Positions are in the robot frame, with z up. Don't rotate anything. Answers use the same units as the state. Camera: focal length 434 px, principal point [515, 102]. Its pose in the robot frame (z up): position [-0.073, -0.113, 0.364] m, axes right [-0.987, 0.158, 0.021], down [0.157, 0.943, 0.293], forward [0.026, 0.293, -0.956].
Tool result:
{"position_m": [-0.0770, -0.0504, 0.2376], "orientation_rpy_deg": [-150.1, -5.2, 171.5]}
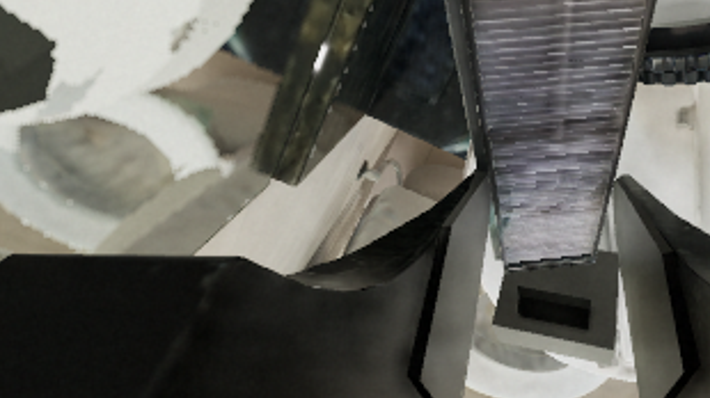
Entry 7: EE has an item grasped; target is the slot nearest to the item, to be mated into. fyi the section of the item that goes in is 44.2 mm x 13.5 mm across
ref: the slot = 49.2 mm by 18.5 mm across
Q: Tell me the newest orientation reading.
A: [-150.1, -5.2, 171.5]

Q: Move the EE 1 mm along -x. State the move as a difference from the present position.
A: [-0.0010, 0.0000, 0.0000]
